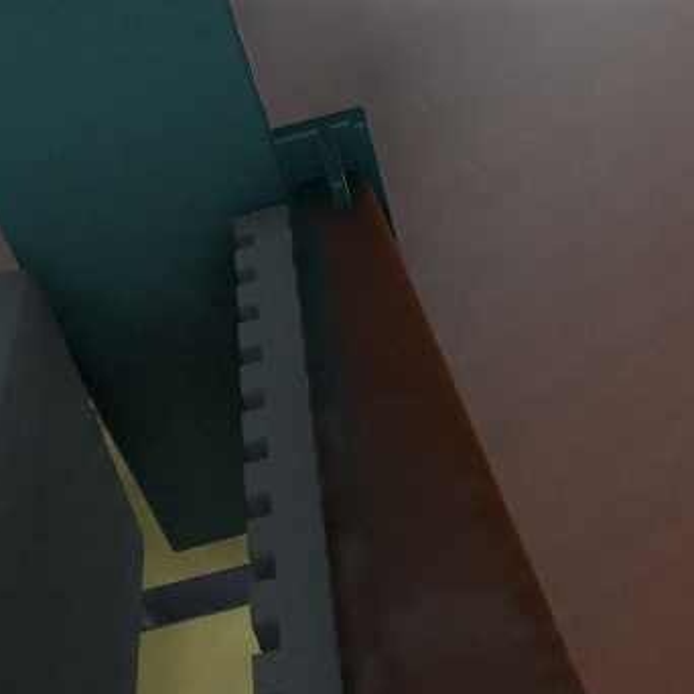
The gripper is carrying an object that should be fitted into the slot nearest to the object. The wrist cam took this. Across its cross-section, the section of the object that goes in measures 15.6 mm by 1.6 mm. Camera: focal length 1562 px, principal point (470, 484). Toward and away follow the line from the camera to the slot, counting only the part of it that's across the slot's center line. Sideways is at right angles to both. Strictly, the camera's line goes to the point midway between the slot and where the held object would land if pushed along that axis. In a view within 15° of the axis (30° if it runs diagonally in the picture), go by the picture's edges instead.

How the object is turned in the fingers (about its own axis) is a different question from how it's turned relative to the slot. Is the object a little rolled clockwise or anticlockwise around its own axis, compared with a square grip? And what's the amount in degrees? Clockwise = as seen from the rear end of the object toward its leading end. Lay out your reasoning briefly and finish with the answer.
Across its leading end, its midline runs from (171, 548) to (385, 490)
Square in the fingers, that would run from (171, 546) to (386, 492)
So it's rolled about 1° anticlockwise
So: 1 deg anticlockwise
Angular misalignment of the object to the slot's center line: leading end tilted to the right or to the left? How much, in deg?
2 deg right
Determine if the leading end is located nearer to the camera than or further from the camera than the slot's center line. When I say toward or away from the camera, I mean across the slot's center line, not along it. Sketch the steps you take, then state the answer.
Leading end at (278, 519), slot at (248, 584)
Gap along the axis ≈ 12.5 mm
Pushed straight in, it lands at (307, 601)
Its miss has a component of 36.8 px nearer to the camera
Scale that way ≈ 11.18 px/mm
Offset = 36.8 / 11.18 = 3.3 mm
So: Nearer
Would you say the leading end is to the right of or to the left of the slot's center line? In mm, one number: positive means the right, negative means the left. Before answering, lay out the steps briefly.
Leading end at (278, 519), slot at (248, 584)
Gap along the axis ≈ 12.5 mm
Pushed straight in, it lands at (307, 601)
Its miss has a component of 49.6 px to the right
Scale that way ≈ 13.01 px/mm
Offset = 49.6 / 13.01 = 3.8 mm
So: 3.8
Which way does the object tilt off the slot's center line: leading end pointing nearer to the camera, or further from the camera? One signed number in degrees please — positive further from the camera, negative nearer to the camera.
-6
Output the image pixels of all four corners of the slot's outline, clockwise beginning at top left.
(137, 594), (351, 540), (359, 575), (142, 629)
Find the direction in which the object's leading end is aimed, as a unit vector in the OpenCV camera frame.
[0.14, 0.58, 0.80]
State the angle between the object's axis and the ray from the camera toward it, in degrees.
38
